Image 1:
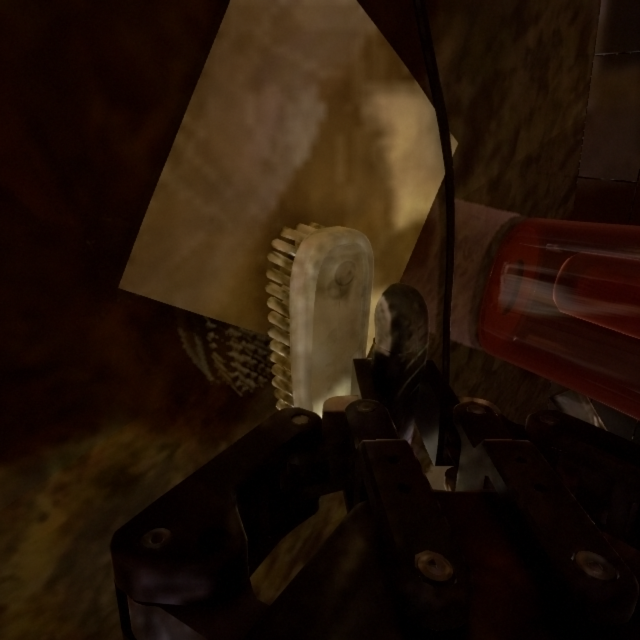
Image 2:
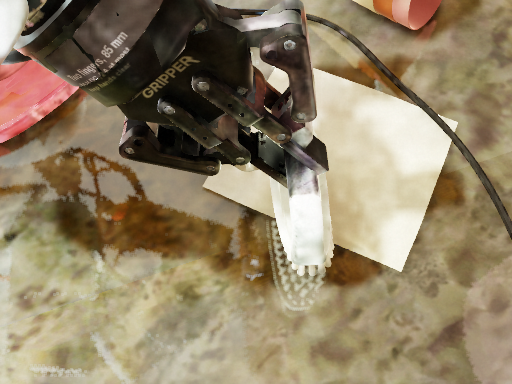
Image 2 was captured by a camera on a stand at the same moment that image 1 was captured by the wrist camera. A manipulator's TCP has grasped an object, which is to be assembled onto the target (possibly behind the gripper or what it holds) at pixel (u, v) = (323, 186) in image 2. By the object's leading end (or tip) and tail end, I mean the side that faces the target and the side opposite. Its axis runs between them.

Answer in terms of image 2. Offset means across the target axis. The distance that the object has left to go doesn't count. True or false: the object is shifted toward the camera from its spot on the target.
True

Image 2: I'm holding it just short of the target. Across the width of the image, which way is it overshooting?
To the left.

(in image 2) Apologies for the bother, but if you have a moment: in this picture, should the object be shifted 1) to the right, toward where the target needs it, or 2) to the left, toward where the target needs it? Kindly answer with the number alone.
1
